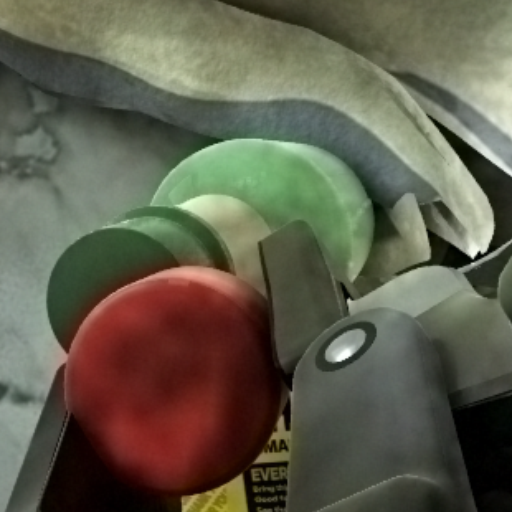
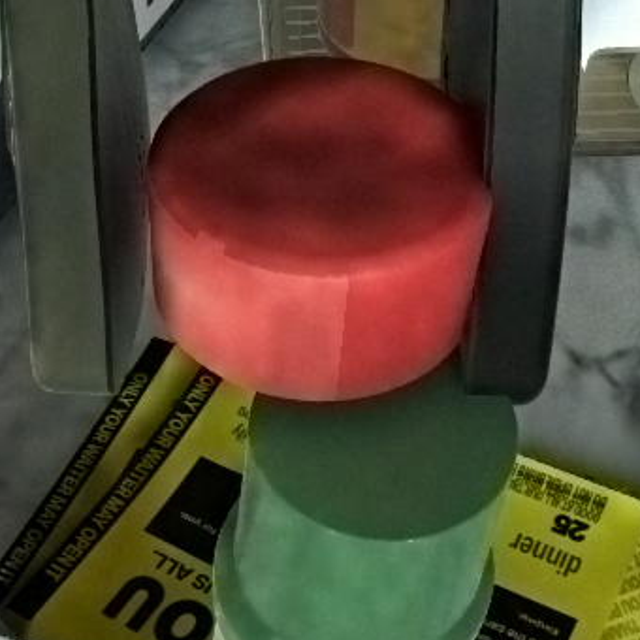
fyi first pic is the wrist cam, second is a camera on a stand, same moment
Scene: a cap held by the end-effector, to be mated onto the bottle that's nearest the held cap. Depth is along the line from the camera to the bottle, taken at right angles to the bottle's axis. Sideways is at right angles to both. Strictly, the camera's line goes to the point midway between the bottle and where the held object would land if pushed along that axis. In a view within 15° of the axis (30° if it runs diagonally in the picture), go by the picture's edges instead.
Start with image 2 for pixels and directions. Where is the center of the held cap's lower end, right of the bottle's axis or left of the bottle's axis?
left
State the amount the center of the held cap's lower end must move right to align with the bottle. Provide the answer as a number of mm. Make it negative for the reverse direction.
+7
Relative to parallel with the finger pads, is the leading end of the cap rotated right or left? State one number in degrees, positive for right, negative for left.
-1
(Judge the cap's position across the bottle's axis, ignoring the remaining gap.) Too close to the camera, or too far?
Too far.
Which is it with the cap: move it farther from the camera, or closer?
Move it closer to the camera, 12 mm.
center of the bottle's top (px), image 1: (116, 303)
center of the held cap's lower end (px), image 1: (193, 364)
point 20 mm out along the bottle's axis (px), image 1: (61, 332)
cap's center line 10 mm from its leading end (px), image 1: (174, 383)
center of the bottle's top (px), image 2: (385, 423)
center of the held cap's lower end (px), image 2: (315, 278)
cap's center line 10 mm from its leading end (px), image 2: (320, 180)
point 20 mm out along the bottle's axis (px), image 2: (415, 218)
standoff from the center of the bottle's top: 3 mm
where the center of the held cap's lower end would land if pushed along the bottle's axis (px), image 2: (313, 304)
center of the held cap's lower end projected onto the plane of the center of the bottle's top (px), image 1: (198, 358)
